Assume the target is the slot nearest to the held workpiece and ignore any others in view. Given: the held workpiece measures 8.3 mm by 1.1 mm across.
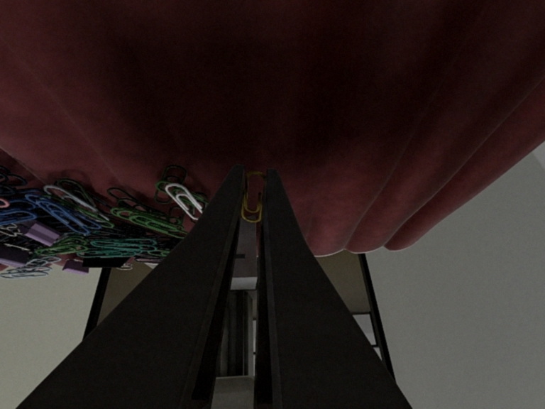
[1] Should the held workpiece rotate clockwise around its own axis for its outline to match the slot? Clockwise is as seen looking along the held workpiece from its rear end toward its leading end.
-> No
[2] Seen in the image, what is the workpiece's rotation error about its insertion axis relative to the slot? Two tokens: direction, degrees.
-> clockwise 15.7
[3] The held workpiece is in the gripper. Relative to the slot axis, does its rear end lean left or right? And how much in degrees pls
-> 1.1 degrees right
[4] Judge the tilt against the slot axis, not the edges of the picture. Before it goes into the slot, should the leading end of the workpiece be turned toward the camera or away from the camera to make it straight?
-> away
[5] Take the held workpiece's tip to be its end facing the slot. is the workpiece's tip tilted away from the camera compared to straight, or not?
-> no
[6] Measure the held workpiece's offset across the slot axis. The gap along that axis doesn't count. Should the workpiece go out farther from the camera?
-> No
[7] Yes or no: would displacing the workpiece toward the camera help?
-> Yes
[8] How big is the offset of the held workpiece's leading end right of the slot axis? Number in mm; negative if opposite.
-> 6.0
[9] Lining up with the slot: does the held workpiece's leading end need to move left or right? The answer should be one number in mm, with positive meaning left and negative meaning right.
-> 6.0
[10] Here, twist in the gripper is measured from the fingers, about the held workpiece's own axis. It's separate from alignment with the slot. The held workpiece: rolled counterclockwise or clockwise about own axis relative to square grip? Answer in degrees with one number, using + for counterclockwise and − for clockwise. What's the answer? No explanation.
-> -10.1
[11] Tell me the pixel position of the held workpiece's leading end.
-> [250, 221]
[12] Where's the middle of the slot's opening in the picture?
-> [236, 256]
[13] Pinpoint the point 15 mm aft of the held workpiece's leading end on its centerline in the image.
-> [252, 199]
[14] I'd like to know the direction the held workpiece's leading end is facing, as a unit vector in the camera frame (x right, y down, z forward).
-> [-0.12, 0.57, 0.81]
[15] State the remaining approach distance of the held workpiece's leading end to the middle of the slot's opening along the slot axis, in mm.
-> 29.0 mm
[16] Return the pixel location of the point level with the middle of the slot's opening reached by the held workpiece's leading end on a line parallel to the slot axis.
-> [248, 248]
